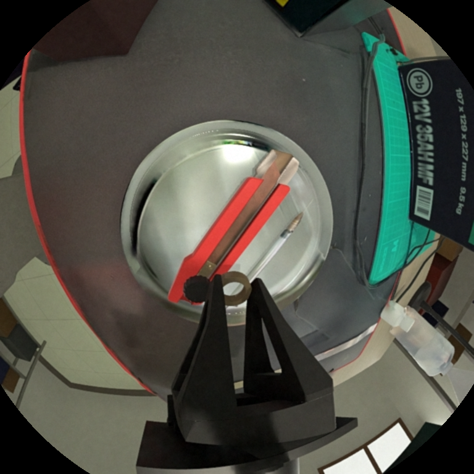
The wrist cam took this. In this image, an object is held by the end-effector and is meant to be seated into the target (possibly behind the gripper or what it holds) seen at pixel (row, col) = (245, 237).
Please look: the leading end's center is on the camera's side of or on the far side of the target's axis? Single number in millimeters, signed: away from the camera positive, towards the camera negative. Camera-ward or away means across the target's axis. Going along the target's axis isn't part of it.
20.5
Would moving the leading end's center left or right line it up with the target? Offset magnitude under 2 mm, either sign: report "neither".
right
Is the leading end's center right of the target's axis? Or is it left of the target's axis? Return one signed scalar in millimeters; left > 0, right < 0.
12.7
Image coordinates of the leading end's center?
(231, 285)
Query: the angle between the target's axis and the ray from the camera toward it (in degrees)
28°
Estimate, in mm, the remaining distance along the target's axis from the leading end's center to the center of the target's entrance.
12.0 mm
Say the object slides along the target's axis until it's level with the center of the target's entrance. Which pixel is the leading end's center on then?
(228, 275)
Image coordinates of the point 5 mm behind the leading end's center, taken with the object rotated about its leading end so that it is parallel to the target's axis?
(233, 290)
